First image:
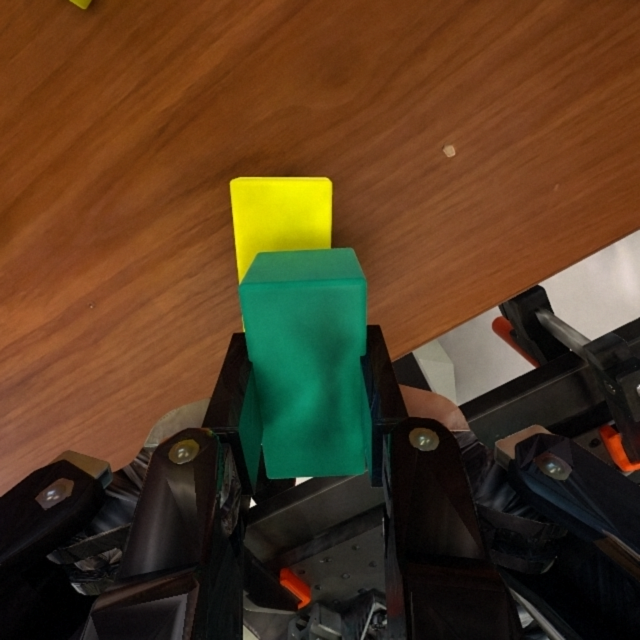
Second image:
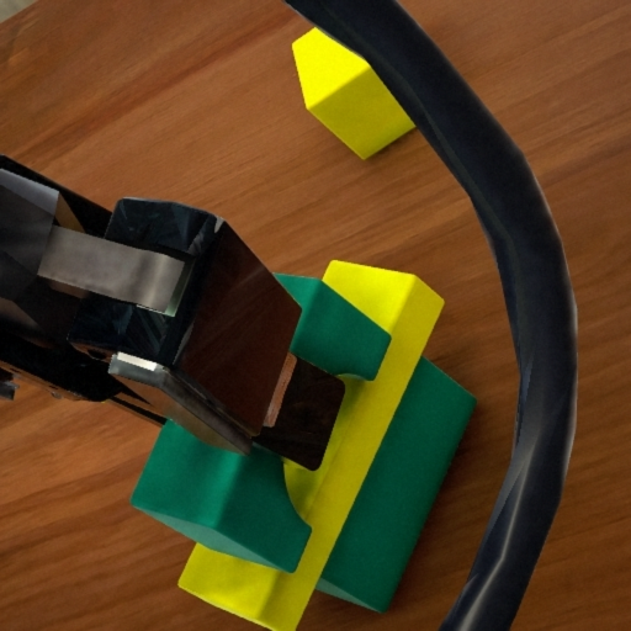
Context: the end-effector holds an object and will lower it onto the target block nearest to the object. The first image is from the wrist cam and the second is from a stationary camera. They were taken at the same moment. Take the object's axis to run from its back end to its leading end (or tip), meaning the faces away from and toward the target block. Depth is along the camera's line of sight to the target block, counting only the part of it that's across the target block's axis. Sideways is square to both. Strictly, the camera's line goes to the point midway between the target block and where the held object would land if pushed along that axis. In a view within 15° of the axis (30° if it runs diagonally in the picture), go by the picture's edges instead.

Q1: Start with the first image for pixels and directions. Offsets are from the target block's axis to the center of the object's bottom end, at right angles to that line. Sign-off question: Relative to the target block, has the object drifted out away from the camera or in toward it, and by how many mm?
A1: Out away from the camera, 3 mm
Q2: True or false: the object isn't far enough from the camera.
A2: False
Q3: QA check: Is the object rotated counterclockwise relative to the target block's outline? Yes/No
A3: Yes
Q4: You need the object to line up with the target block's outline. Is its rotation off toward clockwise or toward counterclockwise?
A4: It's off toward counterclockwise.
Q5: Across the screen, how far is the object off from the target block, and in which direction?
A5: 9 mm to the right
